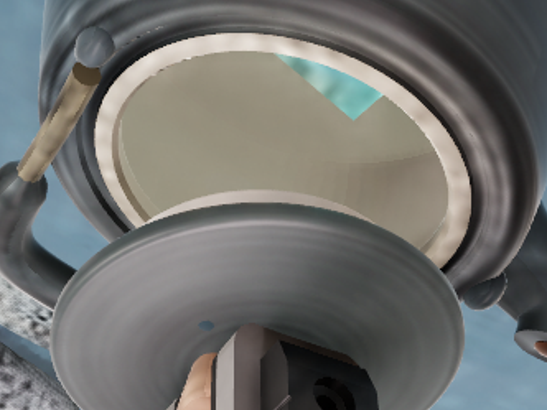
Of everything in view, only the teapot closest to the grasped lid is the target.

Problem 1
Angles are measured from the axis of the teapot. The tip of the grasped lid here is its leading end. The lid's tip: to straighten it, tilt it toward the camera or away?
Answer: Toward, by 6°.
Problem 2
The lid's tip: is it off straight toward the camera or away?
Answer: Away, by 6°.
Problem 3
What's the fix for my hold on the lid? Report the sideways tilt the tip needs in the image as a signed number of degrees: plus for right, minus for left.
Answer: 13°
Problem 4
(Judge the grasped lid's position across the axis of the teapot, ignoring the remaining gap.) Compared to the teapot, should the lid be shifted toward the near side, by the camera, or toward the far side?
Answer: Toward the near side, 11 mm.
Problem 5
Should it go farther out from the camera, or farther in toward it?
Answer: Farther in toward the camera, 11 mm.
